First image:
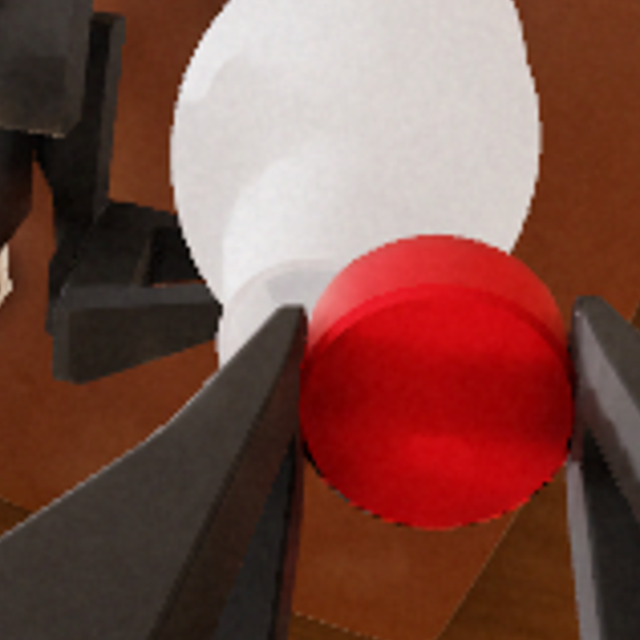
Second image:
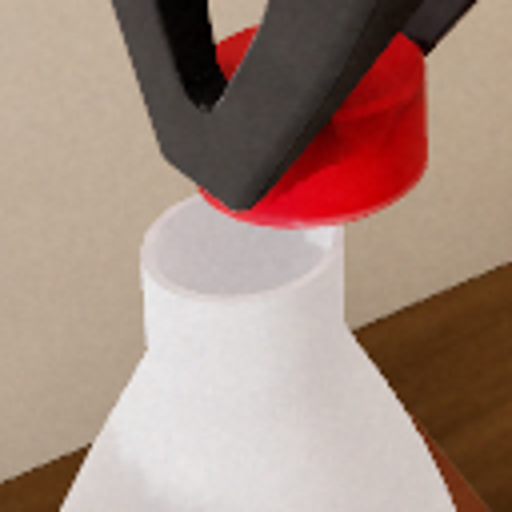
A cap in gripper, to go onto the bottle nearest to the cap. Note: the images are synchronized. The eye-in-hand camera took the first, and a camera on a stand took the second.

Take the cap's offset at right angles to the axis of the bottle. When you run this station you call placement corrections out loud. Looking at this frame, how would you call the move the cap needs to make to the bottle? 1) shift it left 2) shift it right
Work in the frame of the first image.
1

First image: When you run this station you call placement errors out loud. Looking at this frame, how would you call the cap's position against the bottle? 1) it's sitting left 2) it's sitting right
2
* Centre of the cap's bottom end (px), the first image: (435, 354)

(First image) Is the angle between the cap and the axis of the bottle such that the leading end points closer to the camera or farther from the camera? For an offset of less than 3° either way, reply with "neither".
neither
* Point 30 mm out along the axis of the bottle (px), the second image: (236, 19)
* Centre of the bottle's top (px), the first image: (316, 350)

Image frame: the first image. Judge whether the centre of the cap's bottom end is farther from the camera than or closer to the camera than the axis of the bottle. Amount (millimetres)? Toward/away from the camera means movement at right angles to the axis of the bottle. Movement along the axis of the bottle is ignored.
2.3 mm closer
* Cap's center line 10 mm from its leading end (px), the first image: (437, 395)
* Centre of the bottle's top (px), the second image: (244, 236)
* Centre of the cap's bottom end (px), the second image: (313, 162)
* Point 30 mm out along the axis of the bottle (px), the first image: (289, 492)
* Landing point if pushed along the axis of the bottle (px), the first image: (435, 344)
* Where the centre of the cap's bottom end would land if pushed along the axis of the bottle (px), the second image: (314, 180)

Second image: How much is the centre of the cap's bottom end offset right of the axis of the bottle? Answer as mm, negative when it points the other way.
9.0
